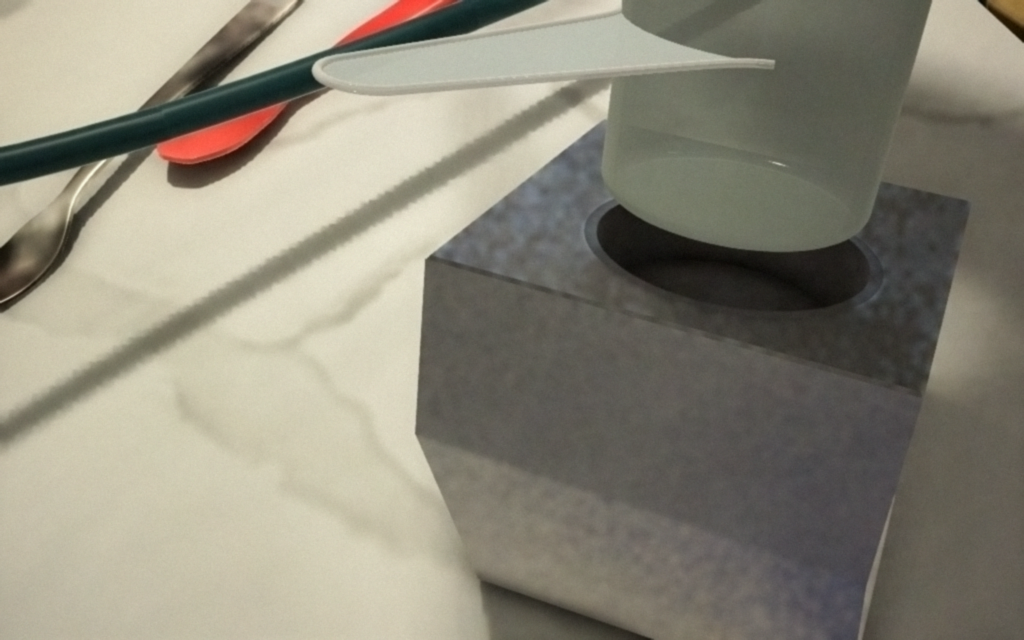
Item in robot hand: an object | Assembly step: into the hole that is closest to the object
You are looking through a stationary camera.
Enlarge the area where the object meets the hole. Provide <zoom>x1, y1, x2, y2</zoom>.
<zoom>520, 0, 980, 460</zoom>
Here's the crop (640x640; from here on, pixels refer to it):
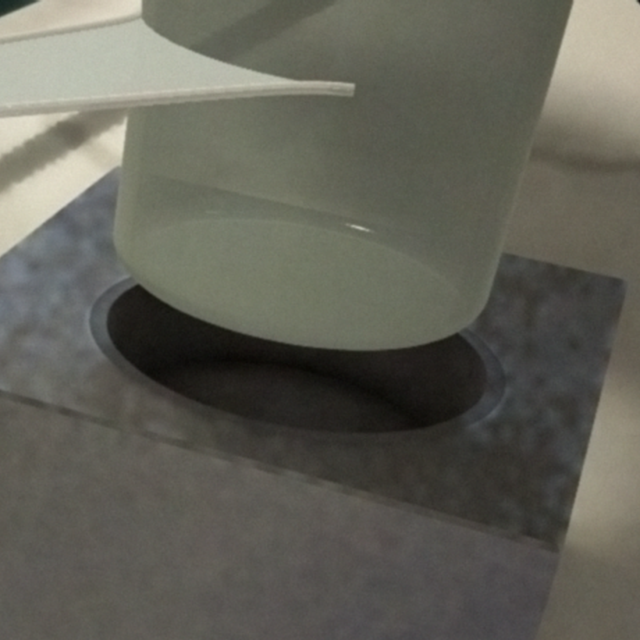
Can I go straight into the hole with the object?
Not yet. Shift the object 2 mm to the right and 2 mm nearer to the camera. Then push it straight in.
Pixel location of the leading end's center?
(294, 278)
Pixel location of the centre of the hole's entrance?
(294, 342)
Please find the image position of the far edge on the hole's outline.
(307, 274)
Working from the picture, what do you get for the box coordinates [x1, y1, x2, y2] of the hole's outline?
[107, 268, 487, 432]
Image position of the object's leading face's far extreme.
(306, 220)
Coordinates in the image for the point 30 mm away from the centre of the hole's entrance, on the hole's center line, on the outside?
(341, 105)
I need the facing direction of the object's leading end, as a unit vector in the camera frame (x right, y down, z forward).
[-0.10, 0.87, 0.47]
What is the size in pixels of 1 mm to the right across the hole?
8.2
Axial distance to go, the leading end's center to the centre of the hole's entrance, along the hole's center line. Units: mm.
8 mm
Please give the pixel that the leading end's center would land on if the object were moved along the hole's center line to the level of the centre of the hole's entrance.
(283, 335)
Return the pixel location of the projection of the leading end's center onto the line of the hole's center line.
(306, 285)
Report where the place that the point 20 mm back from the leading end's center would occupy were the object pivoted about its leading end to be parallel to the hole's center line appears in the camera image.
(325, 119)
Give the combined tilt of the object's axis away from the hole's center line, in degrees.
1
